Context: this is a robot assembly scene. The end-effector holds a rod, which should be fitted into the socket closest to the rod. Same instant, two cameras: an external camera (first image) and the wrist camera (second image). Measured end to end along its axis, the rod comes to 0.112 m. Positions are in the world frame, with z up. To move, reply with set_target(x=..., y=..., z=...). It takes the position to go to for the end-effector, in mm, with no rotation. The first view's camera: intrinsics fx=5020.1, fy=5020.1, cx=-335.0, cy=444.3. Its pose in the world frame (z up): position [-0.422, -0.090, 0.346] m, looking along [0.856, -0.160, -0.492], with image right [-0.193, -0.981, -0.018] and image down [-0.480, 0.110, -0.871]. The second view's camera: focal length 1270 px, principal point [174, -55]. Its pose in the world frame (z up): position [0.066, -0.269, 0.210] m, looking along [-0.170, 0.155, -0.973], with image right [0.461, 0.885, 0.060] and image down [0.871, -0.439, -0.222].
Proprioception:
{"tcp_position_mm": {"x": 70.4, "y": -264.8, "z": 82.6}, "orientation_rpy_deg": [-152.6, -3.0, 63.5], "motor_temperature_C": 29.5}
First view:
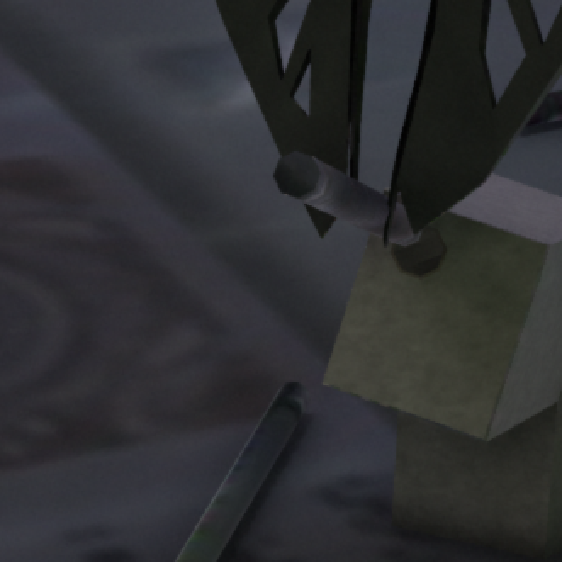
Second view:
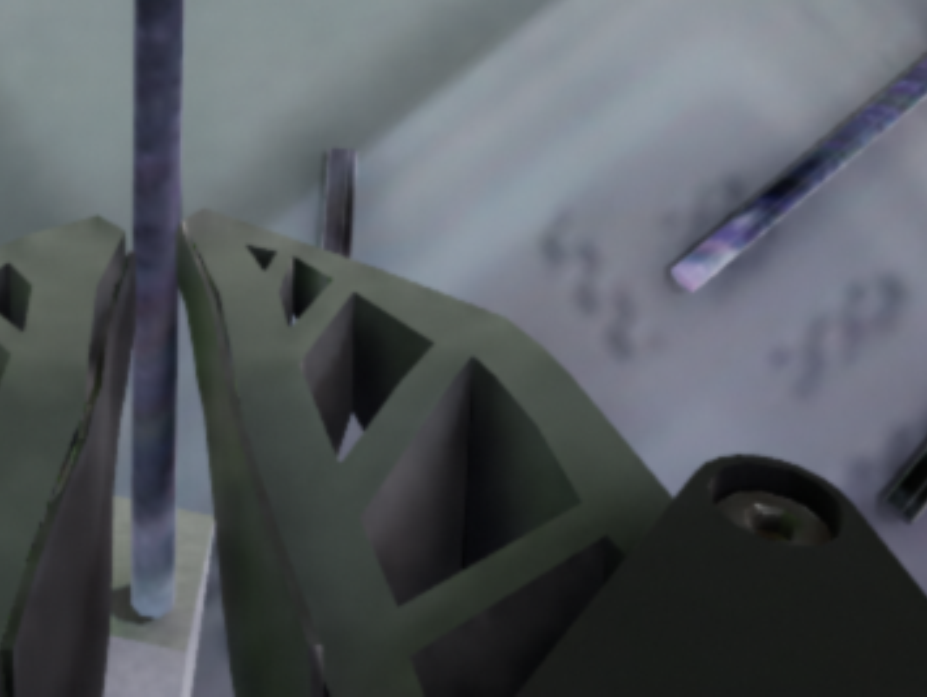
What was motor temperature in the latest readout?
29.5 C

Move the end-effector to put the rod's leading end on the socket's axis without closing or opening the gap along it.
set_target(x=68.6, y=-265.6, z=79.9)

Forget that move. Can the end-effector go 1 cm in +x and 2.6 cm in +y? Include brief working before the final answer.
Now at {"x": 70.4, "y": -264.8, "z": 82.6}
Move by {"x": 10.0, "y": 26.0, "z": 0.0}
x: 70.4 + 10.0 = 80.4
y: -264.8 + 26.0 = -238.8
z: 82.6 + 0.0 = 82.6
Answer: set_target(x=80.4, y=-238.8, z=82.6)
